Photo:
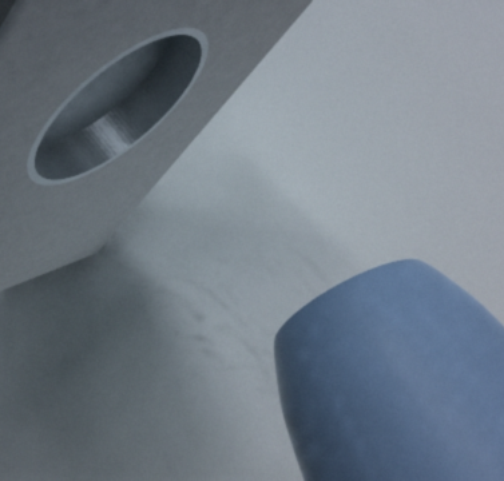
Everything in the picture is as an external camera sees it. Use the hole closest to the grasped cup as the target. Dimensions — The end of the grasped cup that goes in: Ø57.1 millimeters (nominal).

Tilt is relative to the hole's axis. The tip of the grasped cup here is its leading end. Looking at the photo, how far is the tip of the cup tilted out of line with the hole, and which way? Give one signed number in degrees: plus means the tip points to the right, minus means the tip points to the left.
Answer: 10°

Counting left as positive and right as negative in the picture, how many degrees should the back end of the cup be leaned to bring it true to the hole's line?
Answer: -10°

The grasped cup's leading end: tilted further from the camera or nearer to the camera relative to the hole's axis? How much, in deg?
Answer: Further, 15 deg

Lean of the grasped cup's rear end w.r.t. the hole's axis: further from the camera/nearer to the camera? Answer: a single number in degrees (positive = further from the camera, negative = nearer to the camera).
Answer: -15

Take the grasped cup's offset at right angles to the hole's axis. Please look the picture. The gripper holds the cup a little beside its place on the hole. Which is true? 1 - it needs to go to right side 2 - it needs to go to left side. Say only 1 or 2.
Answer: 2

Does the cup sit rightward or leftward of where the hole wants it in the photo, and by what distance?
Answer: Rightward, 15.0 mm

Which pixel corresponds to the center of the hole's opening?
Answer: x=120, y=111

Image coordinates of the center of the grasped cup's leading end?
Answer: x=349, y=305

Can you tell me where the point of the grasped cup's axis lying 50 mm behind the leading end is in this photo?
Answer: x=447, y=475

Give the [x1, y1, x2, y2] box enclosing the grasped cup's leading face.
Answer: [271, 256, 427, 349]

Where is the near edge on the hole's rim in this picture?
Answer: x=90, y=81

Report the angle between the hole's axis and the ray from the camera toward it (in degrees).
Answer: 69 deg

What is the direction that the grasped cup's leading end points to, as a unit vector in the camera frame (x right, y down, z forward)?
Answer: [-0.39, -0.81, 0.43]

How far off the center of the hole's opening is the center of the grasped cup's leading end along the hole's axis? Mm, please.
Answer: 86.4 mm

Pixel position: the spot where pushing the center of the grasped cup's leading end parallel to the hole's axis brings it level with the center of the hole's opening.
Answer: x=159, y=78
